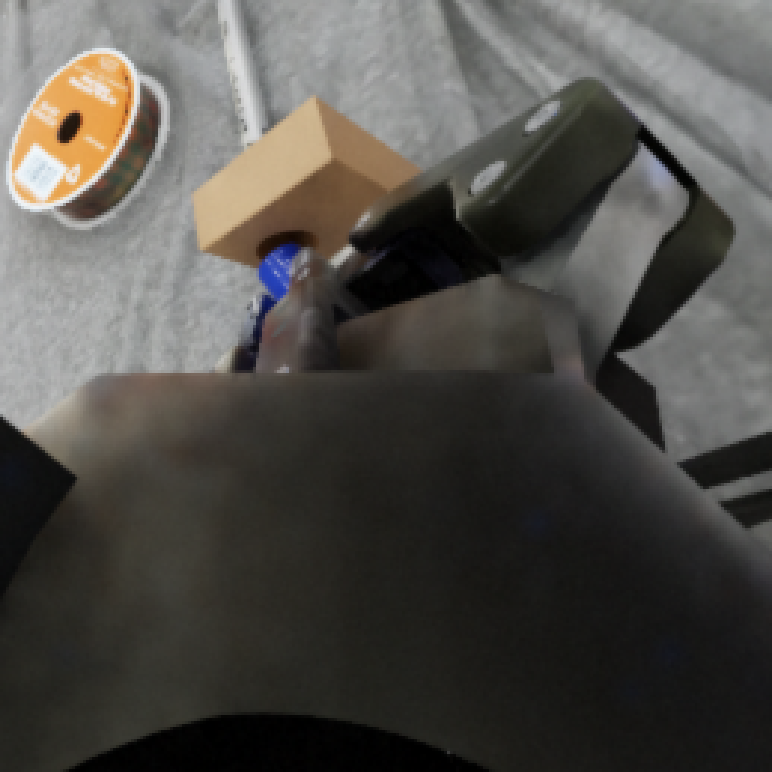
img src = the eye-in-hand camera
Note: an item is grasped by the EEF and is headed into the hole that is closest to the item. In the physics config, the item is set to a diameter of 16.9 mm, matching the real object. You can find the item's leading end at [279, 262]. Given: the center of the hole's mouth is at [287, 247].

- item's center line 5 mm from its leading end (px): [288, 273]
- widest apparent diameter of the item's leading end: 53 px
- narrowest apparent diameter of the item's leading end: 26 px
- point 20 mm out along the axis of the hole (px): [300, 302]
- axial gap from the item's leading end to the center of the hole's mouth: 5.5 mm
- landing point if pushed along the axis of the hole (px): [276, 248]
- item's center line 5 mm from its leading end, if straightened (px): [282, 276]

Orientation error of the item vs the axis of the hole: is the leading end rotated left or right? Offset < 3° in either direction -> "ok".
left

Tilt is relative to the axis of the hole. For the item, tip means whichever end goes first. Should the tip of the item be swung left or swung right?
It should be swung right.

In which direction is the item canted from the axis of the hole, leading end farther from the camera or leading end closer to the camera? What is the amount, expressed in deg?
farther, 4.6°

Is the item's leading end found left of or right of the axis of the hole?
left

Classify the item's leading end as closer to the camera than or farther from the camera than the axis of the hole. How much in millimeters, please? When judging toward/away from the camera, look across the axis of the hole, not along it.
closer, 1.2 mm
